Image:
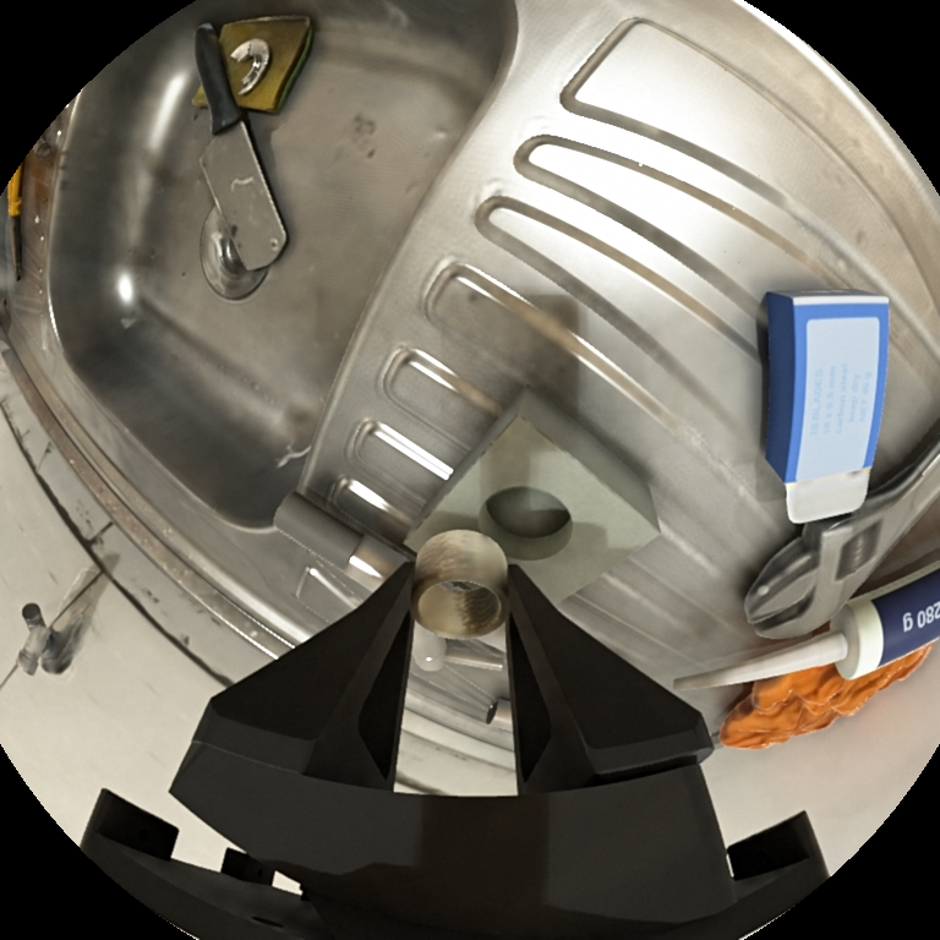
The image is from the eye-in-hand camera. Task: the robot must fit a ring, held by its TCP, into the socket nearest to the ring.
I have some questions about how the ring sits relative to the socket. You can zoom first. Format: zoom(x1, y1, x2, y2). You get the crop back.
zoom(330, 390, 650, 710)
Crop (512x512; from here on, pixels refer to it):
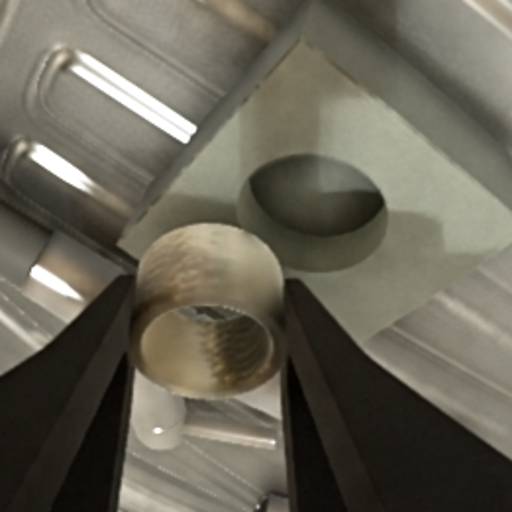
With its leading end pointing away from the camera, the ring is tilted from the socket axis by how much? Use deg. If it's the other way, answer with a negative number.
7
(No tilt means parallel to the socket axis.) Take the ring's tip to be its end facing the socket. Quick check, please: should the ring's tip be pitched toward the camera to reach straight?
Yes
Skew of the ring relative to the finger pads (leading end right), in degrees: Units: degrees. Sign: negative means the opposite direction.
0
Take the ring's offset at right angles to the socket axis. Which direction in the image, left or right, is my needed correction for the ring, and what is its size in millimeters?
Right, 16.5 mm
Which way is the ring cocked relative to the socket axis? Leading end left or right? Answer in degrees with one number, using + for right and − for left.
-12
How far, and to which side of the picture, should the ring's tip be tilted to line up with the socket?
12° to the right
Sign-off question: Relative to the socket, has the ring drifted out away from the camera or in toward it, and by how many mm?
Out away from the camera, 13.5 mm
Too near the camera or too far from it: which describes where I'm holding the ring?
Too far from it.
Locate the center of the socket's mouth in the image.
(311,218)
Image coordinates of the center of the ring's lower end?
(210,279)
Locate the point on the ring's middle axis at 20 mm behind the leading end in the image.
(207,351)
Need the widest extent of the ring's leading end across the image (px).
143 px
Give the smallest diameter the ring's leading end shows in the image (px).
106 px
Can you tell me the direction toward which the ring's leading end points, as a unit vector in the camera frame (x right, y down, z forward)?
[0.01, -0.46, 0.89]
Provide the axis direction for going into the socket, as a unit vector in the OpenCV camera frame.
[0.24, -0.51, 0.82]
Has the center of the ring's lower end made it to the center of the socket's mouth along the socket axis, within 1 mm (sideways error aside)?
no
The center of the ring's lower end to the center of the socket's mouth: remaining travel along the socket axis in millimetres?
11.4 mm
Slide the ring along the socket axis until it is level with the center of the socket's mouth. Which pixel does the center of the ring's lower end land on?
(223,242)
